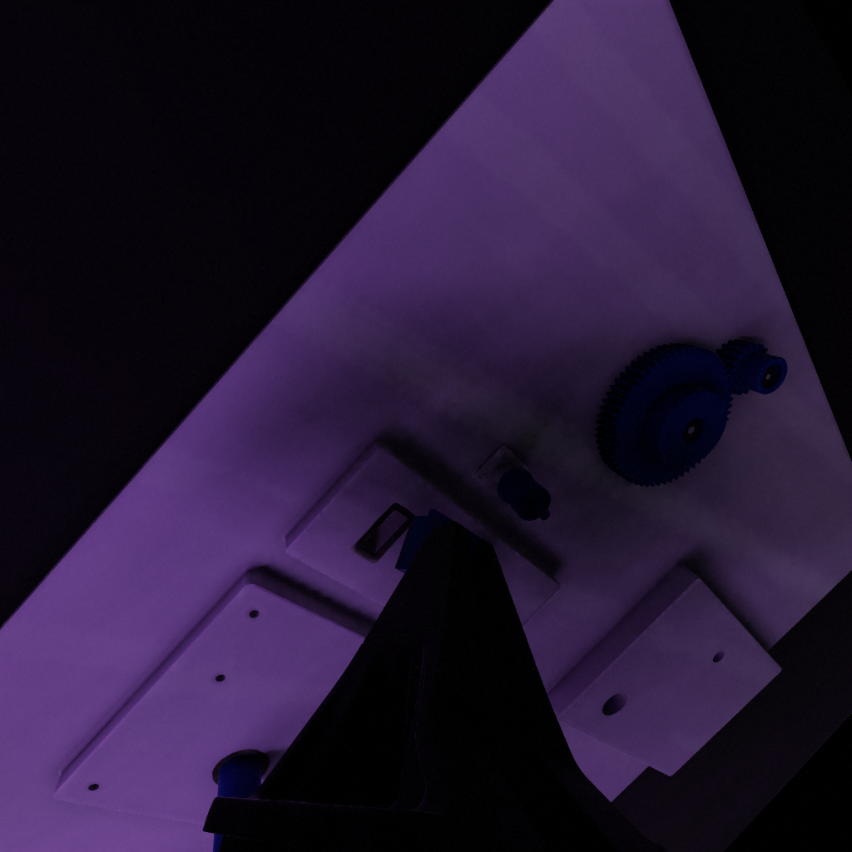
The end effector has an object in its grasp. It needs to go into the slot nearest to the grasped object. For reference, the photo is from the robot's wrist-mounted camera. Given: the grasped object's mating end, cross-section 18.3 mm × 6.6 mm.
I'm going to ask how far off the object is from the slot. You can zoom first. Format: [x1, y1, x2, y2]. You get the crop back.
[320, 440, 480, 600]
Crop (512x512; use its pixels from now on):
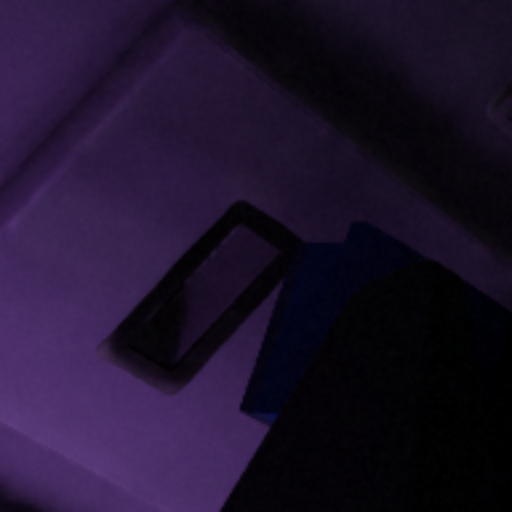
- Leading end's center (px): (290, 337)
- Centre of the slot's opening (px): (205, 299)
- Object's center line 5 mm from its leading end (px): (321, 338)
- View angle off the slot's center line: 37°
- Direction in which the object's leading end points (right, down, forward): [-0.66, 0.17, 0.73]
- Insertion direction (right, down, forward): [-0.31, -0.36, 0.88]
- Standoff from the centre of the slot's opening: 15.7 mm
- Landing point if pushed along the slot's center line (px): (251, 254)
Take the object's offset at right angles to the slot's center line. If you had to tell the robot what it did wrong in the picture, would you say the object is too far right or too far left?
I'd say it's too far right.
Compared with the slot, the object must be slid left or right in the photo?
Left
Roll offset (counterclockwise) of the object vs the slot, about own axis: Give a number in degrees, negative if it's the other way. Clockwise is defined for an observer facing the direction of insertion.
3
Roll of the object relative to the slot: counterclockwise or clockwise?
Counterclockwise
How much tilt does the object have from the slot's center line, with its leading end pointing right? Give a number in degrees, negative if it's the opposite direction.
-33
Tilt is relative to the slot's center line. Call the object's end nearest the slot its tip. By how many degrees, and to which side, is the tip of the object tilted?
33° to the left
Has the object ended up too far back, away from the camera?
No
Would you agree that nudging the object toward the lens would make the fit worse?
Yes
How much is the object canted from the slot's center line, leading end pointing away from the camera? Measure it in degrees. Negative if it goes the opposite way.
20
